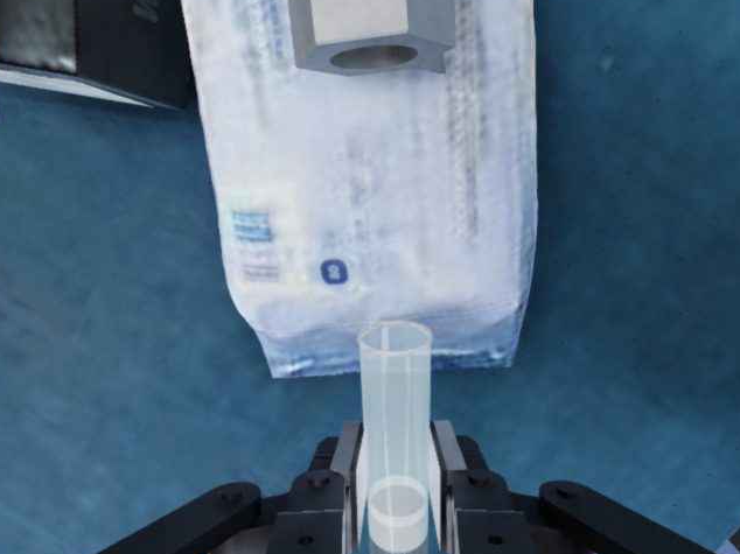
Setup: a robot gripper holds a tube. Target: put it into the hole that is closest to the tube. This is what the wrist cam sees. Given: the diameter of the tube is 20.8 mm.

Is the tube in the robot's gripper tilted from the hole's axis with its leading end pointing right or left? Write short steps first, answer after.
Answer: Leading end at (394, 334)
50 mm back along its center line: (397, 476)
If it were straight, that would be at (407, 490)
The difference has a component of 9.3 px left
At about 3.21 px/mm, that's 9.3 / 3.21 = 2.9 mm
Its back end leans asin(2.9 / 50) = 3° that way, so its leading end points right
=> Right
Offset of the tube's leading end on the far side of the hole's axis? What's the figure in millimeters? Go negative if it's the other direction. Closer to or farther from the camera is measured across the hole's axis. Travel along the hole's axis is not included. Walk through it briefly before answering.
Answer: Leading end at (394, 334), hole at (373, 58)
Gap along the axis ≈ 71.5 mm
Pushed straight in, it lands at (371, 48)
Its miss has a component of 9.7 px toward the camera
Scale that way ≈ 1.06 px/mm
Offset = 9.7 / 1.06 = 9.2 mm
=> -9.2
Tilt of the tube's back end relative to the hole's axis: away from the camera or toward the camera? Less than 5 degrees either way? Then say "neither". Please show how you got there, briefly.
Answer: If it were straight, the tube would be seen about 107° from end-on
It's seen about 115° from end-on
Its back end leans 115 - 107 = 8° away from the camera, so its leading end points toward the camera
=> Away
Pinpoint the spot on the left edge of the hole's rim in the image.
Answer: (329, 62)
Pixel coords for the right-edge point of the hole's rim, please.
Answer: (418, 53)
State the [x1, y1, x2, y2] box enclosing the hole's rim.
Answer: [329, 45, 418, 69]
